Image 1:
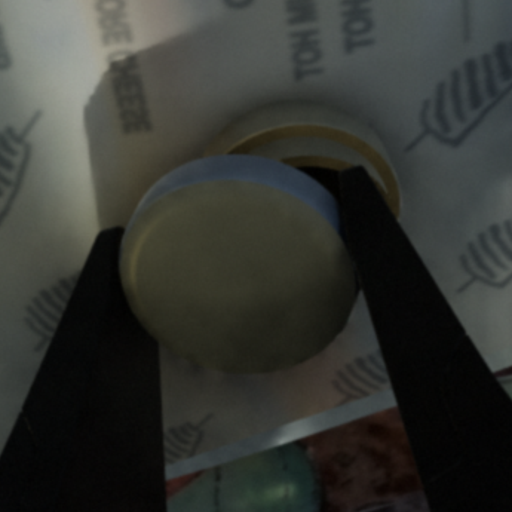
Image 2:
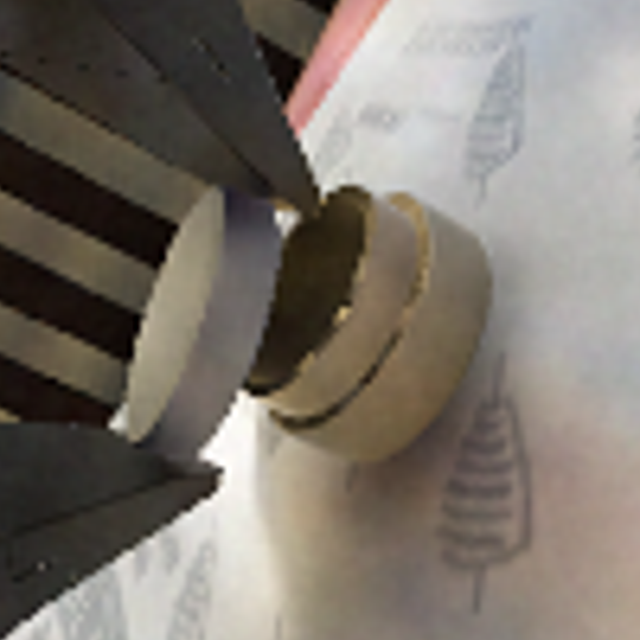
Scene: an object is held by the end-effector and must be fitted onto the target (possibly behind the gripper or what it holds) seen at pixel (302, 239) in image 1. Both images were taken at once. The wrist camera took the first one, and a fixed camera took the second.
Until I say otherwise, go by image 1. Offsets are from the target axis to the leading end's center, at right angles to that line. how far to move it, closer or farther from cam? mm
farther, 2 mm

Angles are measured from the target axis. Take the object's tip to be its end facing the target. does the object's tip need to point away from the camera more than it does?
no

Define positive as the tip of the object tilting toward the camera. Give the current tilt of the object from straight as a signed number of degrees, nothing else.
-4

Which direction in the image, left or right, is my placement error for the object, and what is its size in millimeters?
Left, 11 mm

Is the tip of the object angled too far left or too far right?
Too far right
